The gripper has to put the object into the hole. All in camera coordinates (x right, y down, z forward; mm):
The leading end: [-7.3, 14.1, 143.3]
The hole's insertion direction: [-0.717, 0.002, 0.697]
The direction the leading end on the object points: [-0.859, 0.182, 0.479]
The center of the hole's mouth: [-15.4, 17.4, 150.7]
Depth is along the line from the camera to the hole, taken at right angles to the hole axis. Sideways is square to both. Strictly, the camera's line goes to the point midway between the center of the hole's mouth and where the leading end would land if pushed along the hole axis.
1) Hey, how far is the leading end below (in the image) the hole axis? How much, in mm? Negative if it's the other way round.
-3
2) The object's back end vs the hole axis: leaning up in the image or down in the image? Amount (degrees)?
Up, 13°
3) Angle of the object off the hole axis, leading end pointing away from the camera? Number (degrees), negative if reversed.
-13
